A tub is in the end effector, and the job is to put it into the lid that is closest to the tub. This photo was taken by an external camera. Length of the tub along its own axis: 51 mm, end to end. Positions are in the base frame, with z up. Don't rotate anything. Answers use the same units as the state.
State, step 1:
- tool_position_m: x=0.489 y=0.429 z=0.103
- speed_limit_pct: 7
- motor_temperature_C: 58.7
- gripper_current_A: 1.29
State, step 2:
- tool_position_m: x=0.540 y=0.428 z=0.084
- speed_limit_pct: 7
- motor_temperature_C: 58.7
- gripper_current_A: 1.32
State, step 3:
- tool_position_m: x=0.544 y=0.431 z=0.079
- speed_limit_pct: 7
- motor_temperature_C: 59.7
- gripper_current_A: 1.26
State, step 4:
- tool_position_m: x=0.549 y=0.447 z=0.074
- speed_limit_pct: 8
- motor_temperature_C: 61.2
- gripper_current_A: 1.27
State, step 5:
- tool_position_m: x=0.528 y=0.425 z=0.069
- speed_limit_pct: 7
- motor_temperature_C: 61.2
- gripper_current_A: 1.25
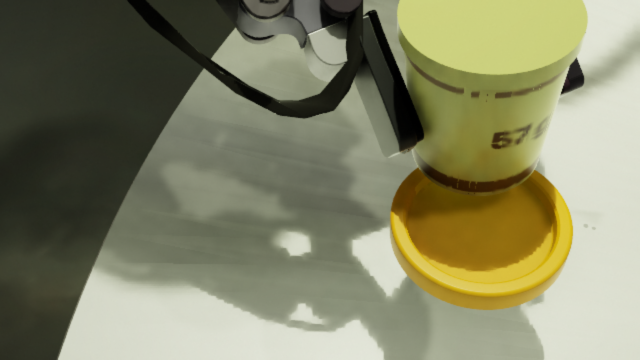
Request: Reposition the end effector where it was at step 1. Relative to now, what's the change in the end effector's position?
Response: x=-0.039 y=0.004 z=0.034
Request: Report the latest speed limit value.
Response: 7%
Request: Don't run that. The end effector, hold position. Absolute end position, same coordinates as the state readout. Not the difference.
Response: x=0.528 y=0.425 z=0.069
